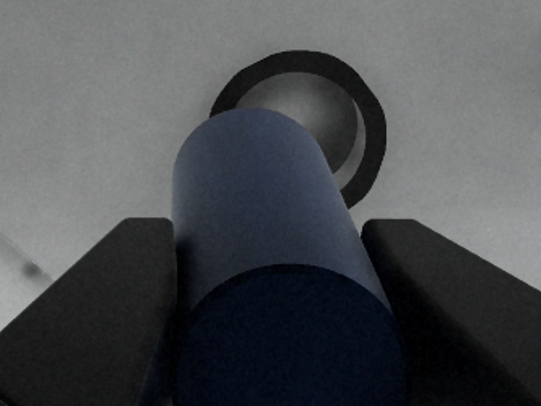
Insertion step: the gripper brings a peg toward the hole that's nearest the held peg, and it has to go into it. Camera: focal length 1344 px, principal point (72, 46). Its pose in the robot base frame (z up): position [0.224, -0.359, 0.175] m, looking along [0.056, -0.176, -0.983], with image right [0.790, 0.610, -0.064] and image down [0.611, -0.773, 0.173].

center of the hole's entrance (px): (295, 140)
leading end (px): (250, 182)
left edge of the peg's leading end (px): (171, 181)
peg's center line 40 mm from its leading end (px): (278, 324)
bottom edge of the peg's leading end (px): (248, 258)
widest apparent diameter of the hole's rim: 141 px
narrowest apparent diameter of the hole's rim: 136 px
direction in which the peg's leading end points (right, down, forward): [0.08, -0.16, 0.98]
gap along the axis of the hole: 27.2 mm
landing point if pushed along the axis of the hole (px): (235, 122)
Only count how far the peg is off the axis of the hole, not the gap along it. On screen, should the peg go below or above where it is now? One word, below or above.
below
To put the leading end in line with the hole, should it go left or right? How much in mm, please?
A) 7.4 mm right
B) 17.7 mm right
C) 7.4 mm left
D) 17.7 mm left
A
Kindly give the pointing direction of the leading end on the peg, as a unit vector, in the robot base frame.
[0.02, 0.00, -1.00]
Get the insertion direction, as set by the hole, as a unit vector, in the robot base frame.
[0.00, 0.00, -1.00]
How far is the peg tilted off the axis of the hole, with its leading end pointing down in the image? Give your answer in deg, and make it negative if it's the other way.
+1
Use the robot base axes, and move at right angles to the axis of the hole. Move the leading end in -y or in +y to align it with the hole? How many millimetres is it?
+y, 2.8 mm
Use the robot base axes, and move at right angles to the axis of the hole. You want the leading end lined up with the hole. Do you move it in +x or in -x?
+x
